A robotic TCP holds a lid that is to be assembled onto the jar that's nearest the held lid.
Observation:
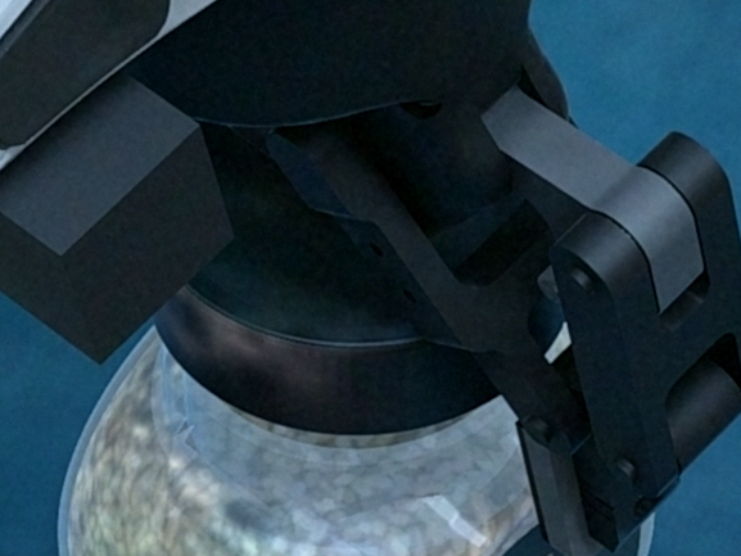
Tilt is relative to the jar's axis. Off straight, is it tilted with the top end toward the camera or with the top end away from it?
Top away

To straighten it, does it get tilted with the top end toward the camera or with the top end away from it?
Top toward

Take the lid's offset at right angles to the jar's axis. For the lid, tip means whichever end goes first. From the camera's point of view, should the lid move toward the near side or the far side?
Toward the near side.

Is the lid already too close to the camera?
No

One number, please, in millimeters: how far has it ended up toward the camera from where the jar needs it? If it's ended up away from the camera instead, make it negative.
-1.2 mm

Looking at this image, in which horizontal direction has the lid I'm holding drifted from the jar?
To the right.
